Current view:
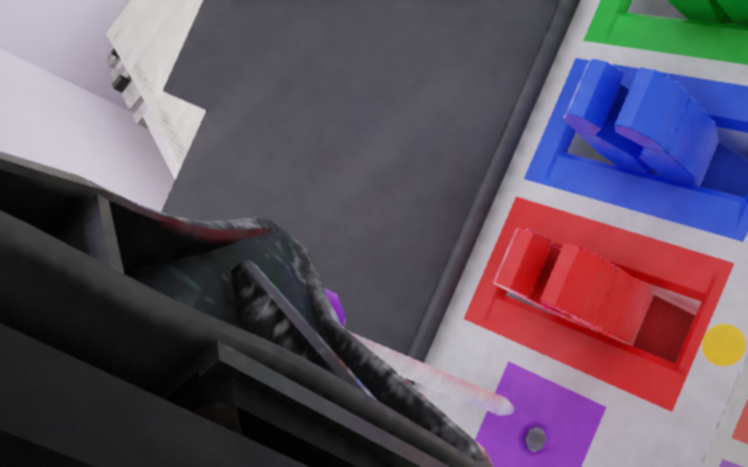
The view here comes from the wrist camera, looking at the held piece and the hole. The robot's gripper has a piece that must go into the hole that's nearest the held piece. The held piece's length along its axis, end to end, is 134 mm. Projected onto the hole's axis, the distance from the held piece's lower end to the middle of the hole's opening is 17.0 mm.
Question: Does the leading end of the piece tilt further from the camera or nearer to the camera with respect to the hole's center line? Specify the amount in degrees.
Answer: Nearer, 8°

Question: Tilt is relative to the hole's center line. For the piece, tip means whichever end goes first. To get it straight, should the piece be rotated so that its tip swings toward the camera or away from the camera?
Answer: Away from the camera

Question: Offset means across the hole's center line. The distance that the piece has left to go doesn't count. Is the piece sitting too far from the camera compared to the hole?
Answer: No

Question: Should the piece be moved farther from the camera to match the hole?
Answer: Yes
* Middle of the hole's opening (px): x=531, y=438
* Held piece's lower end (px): x=510, y=409
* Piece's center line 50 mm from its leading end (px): x=382, y=357
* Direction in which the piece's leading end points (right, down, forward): [0.70, 0.37, 0.61]
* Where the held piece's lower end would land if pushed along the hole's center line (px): x=540, y=418
